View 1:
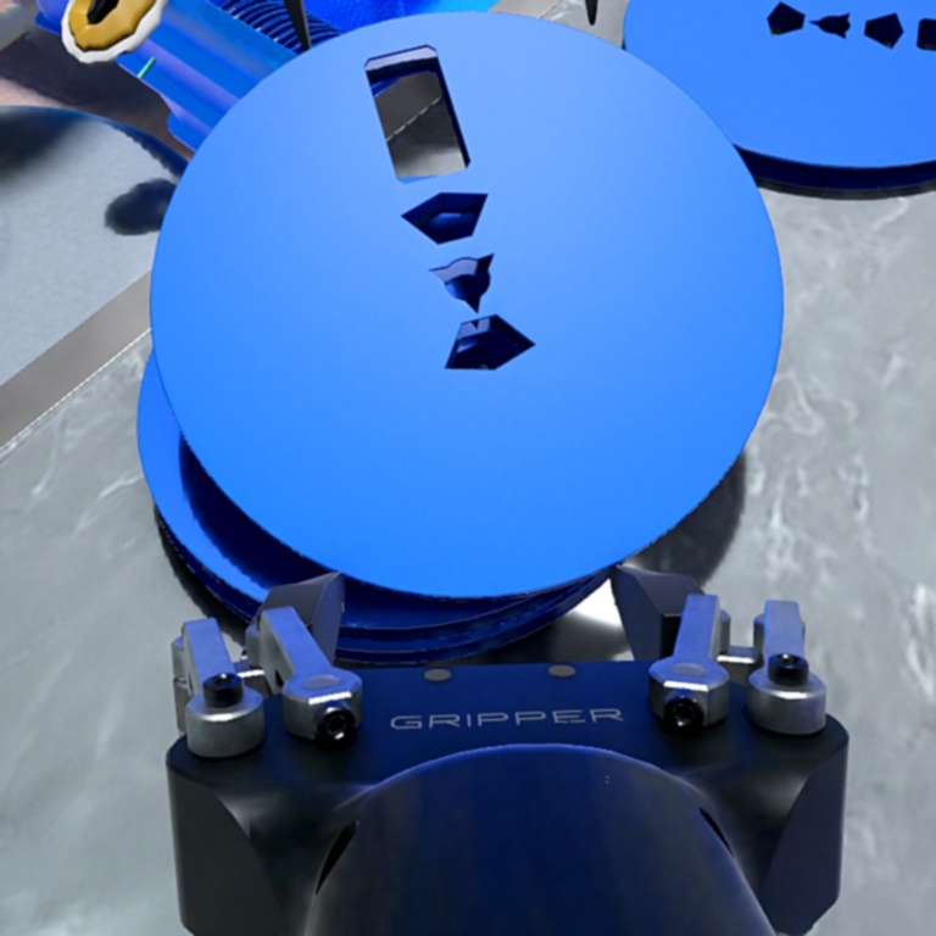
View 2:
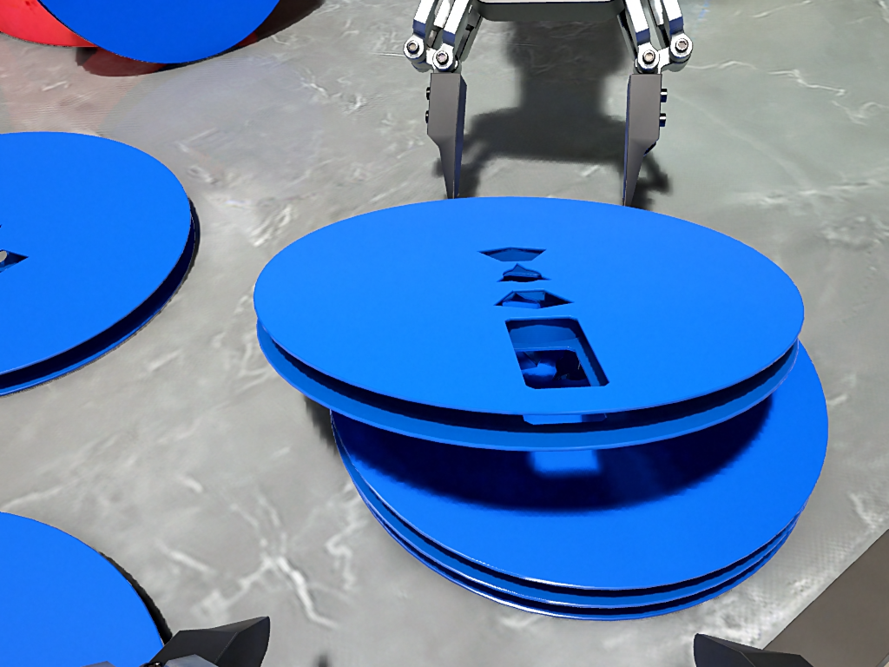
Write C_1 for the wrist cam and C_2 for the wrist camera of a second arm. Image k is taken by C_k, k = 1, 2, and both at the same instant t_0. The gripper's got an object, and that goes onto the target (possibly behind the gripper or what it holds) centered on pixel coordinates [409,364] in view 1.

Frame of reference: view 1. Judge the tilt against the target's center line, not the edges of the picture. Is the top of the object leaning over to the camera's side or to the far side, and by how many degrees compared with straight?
To the camera's side, 18 degrees.
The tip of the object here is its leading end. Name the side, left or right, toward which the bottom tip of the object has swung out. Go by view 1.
left
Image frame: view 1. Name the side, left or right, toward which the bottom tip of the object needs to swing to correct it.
right
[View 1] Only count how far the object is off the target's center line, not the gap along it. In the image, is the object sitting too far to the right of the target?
Yes
